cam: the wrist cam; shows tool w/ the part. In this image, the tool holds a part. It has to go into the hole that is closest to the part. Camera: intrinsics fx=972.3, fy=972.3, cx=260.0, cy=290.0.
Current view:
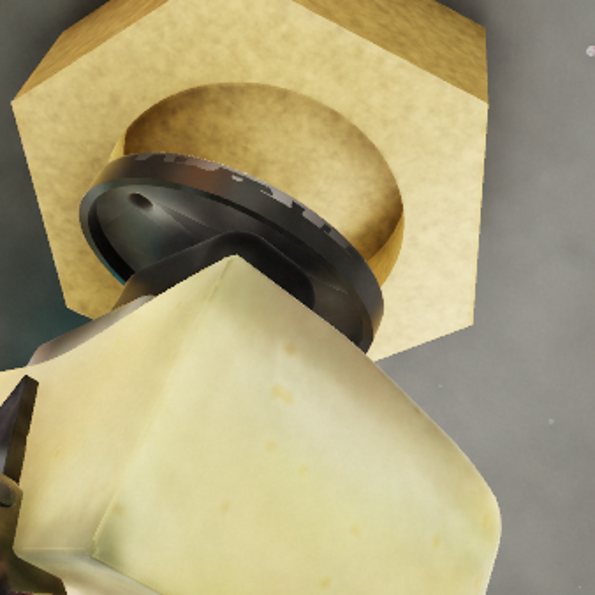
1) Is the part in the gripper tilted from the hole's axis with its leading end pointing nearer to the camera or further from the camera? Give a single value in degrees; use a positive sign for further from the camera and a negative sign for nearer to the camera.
-24
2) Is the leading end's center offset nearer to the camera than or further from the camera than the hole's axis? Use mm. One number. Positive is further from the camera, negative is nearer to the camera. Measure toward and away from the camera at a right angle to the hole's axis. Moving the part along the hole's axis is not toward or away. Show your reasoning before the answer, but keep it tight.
Leading end at (235, 257), hole at (251, 219)
Gap along the axis ≈ 18.7 mm
Pushed straight in, it lands at (250, 208)
Its miss has a component of 10.1 px nearer to the camera
Scale that way ≈ 3.44 px/mm
Offset = 10.1 / 3.44 = 2.9 mm
=> -2.9
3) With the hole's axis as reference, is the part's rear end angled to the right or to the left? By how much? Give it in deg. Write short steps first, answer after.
Leading end at (235, 257)
50 mm back along its center line: (130, 459)
If it were straight, that would be at (185, 426)
The difference has a component of 46.0 px to the left
At about 5.32 px/mm, that's 46.0 / 5.32 = 8.6 mm
Its rear end leans asin(8.6 / 50) = 10° that way, so its leading end points to the right
=> left, 10°
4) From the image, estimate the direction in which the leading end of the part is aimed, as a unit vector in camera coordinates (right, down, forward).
[0.40, -0.81, 0.43]
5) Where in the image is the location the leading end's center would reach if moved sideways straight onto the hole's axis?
(237, 268)
